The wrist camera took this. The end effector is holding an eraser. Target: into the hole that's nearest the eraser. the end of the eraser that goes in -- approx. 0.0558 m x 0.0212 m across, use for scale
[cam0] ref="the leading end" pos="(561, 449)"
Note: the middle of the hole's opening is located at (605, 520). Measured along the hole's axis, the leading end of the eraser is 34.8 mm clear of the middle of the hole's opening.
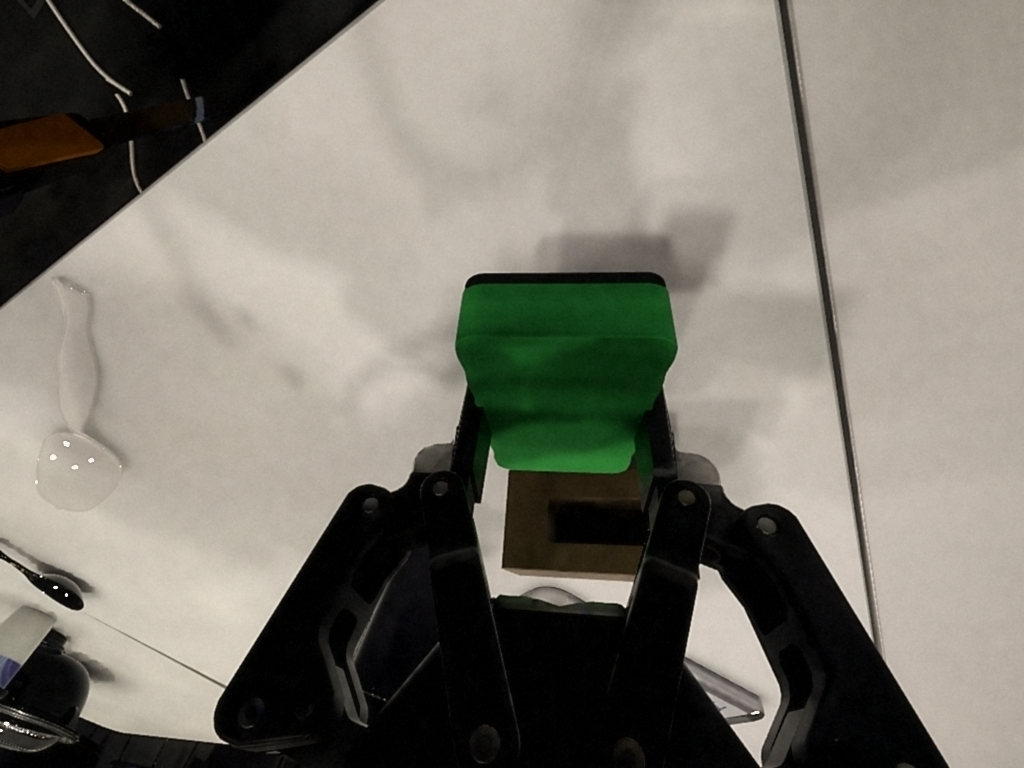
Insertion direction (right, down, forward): [0.24, 0.45, 0.86]
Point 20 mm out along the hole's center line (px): (602, 511)
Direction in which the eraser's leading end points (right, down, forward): [0.09, 0.48, 0.87]
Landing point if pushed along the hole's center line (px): (571, 471)
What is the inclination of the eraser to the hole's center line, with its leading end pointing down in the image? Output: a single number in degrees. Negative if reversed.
1
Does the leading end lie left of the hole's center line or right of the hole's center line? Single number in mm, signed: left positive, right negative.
14.9
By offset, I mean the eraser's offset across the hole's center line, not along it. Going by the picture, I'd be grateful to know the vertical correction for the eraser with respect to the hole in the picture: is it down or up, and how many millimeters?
Down, 25.0 mm
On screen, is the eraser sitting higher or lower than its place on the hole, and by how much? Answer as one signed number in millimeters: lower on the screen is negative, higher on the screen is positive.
+25.0 mm
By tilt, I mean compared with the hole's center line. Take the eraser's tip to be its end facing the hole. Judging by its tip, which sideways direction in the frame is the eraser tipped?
Left
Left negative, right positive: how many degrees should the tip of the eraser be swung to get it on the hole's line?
9°
